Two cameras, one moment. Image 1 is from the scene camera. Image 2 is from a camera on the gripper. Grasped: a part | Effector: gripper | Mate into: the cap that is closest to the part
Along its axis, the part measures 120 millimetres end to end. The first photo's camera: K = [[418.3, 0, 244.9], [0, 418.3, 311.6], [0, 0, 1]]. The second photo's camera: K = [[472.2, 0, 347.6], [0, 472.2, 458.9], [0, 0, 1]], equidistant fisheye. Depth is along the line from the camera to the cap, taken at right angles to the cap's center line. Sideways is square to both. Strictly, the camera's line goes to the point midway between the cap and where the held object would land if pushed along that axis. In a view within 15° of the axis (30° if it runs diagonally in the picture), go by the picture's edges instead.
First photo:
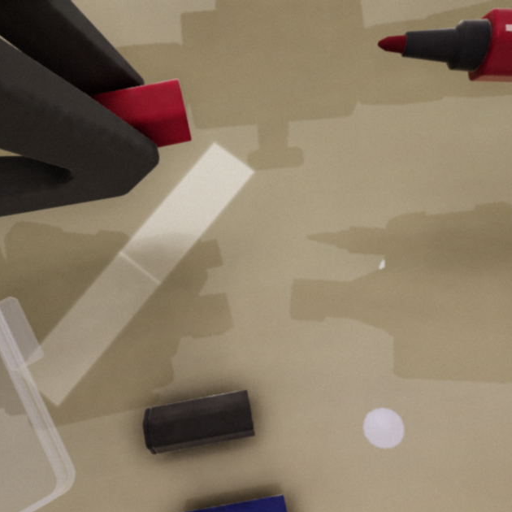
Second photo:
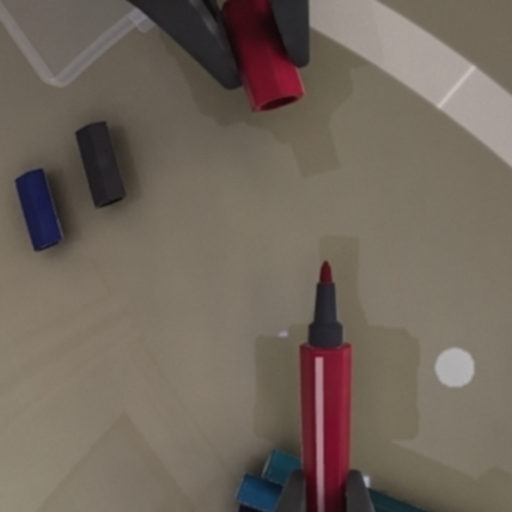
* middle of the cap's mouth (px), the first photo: (184,109)
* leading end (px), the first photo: (377,43)
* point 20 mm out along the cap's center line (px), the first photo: (288,89)
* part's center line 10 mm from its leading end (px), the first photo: (435,45)
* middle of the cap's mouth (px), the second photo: (278,103)
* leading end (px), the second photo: (325,260)
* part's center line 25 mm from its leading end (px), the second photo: (325,378)
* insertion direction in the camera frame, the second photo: [-0.27, -0.82, -0.50]
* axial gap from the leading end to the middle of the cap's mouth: 35.3 mm
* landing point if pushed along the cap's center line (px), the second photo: (274,96)
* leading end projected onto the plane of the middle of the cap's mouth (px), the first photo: (179,82)

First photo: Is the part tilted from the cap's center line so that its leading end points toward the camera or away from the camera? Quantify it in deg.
12.3° away

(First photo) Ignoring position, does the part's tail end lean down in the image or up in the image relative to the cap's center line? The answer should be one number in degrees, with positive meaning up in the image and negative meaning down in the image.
-11.4

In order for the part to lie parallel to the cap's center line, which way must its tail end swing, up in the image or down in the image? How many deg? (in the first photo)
11.4° up

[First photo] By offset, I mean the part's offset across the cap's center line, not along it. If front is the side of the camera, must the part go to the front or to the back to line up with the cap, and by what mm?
To the back, 5.4 mm.

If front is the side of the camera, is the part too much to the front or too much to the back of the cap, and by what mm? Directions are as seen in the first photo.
Too much to the front, 5.4 mm.
